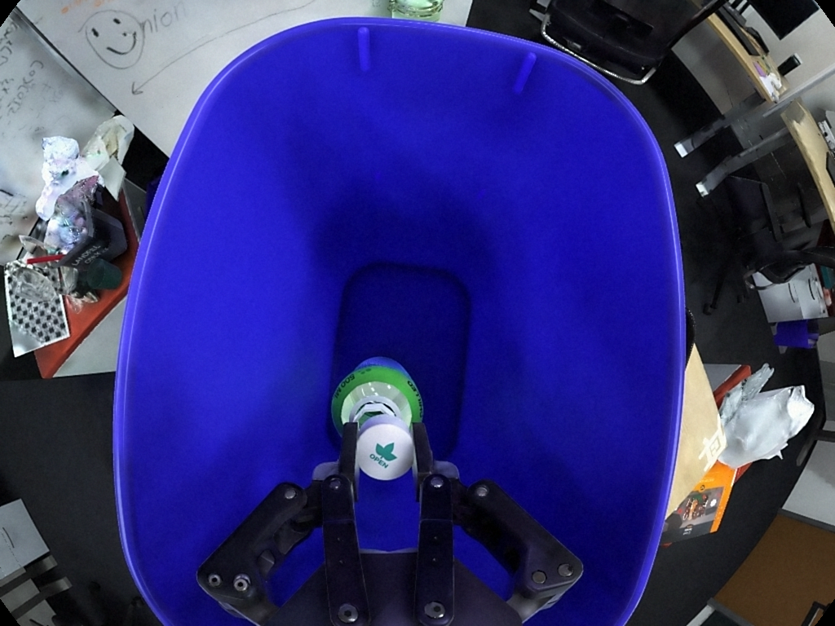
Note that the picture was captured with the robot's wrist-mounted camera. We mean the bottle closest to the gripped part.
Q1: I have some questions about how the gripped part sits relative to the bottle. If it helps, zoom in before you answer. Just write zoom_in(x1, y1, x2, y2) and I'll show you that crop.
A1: zoom_in(330, 390, 440, 500)
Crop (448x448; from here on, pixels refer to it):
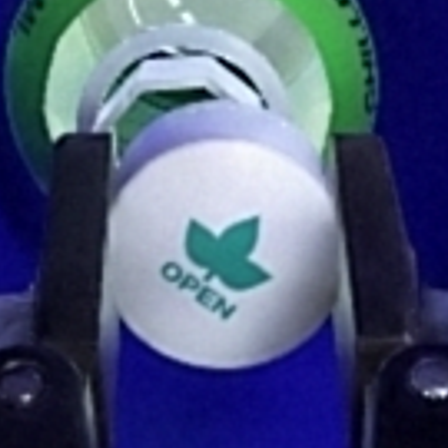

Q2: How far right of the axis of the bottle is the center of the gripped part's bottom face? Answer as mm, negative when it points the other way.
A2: +6

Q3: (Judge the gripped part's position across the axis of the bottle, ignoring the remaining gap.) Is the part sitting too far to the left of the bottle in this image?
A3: No

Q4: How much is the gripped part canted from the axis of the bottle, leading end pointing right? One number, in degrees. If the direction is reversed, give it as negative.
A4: -1

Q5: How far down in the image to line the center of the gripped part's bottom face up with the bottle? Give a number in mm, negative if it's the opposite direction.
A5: -5

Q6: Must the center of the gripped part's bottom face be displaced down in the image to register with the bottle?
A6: no

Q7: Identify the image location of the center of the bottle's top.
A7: (179, 161)

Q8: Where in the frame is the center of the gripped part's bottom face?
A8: (221, 208)

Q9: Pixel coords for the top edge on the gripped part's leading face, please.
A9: (220, 99)

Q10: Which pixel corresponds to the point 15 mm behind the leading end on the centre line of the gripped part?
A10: (223, 243)

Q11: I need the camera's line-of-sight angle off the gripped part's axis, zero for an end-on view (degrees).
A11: 17

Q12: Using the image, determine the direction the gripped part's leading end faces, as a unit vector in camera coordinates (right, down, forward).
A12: [-0.10, 0.07, 0.99]

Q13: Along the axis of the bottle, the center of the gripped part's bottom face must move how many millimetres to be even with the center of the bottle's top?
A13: Unclear from nearly end-on: roughly 0 to 9 mm. A look from the side would settle it.

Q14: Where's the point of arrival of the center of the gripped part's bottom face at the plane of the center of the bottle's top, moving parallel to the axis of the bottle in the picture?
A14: (222, 198)
